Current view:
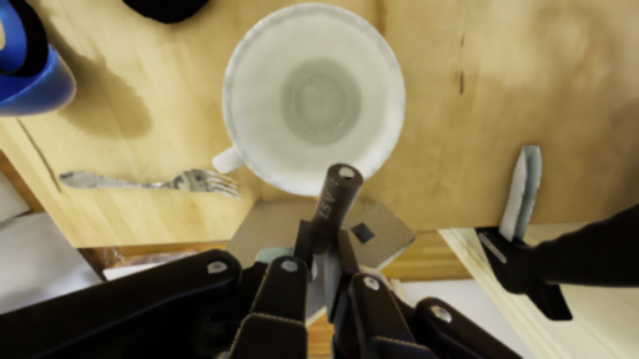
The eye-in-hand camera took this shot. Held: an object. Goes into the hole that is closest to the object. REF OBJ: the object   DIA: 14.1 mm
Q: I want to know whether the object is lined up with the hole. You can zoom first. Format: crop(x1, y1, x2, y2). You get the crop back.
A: crop(230, 170, 400, 340)
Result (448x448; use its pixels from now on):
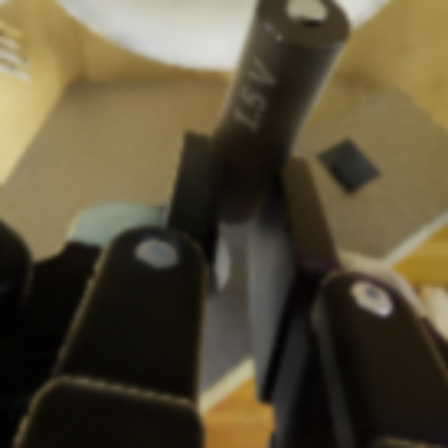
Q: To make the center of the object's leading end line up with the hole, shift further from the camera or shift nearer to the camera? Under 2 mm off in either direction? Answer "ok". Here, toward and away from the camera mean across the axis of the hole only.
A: nearer
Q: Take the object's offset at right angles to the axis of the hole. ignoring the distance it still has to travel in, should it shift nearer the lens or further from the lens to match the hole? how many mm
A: nearer the lens, 6.8 mm
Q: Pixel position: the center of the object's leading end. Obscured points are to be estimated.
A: [230, 194]
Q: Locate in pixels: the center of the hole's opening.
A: [187, 259]
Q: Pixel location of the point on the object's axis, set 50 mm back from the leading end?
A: [306, 11]
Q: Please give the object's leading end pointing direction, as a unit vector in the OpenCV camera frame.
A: [-0.22, 0.72, 0.65]
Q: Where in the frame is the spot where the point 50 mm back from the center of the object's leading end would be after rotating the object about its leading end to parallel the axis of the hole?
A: [298, 9]
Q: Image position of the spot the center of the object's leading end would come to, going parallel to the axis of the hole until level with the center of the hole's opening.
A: [214, 237]
